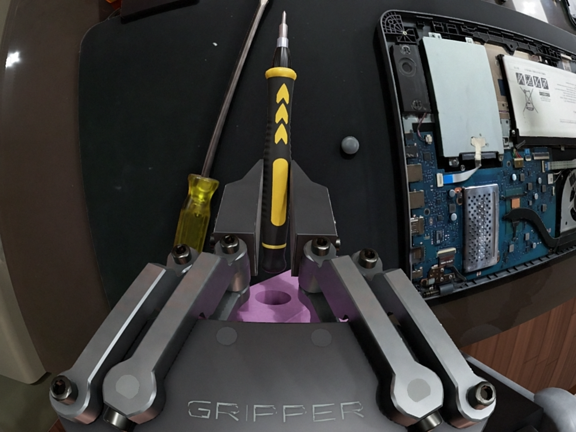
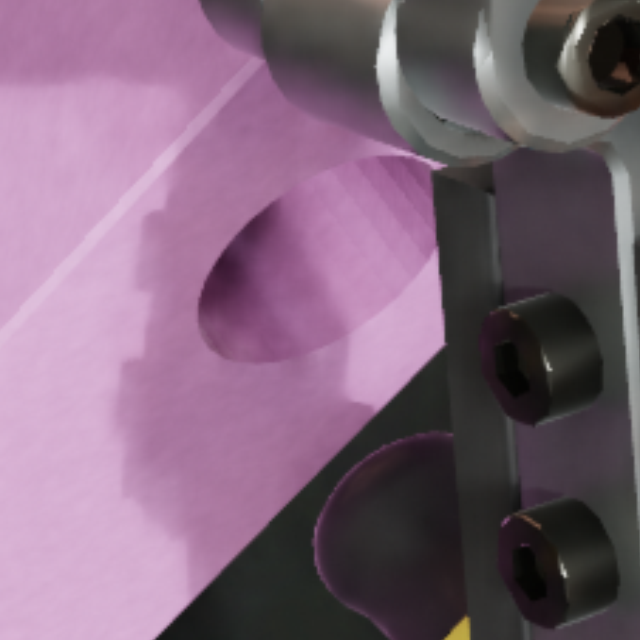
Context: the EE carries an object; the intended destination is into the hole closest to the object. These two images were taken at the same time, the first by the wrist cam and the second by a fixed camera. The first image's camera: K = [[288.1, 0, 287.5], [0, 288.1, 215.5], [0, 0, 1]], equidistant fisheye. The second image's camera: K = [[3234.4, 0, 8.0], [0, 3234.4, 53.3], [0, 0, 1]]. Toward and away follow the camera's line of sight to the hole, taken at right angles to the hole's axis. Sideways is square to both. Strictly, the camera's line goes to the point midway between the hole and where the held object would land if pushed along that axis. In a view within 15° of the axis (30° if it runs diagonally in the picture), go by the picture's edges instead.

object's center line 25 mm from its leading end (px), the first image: (274, 222)
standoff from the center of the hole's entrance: 11.1 mm
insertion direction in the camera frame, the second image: [-0.44, -0.66, 0.61]
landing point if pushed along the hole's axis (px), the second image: (297, 363)
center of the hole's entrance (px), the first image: (273, 297)
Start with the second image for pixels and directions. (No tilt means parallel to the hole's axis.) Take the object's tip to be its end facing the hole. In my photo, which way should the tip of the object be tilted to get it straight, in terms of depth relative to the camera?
Toward the camera
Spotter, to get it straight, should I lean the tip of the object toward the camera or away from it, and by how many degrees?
Toward the camera, 3°
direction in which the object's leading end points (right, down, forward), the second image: [-0.46, -0.59, 0.66]
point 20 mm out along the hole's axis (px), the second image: (495, 498)
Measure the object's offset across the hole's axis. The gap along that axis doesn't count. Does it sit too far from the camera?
Yes.
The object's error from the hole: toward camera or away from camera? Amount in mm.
Away from camera, 8.3 mm.
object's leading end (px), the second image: (384, 490)
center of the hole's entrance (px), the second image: (324, 261)
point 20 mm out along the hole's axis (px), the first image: (274, 258)
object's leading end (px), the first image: (273, 269)
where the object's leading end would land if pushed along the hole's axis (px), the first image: (272, 289)
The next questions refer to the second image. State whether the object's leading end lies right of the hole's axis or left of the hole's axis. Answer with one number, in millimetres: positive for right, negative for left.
-5.2
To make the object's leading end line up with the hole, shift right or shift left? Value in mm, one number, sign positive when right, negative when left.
5.2
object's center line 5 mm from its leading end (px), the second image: (428, 546)
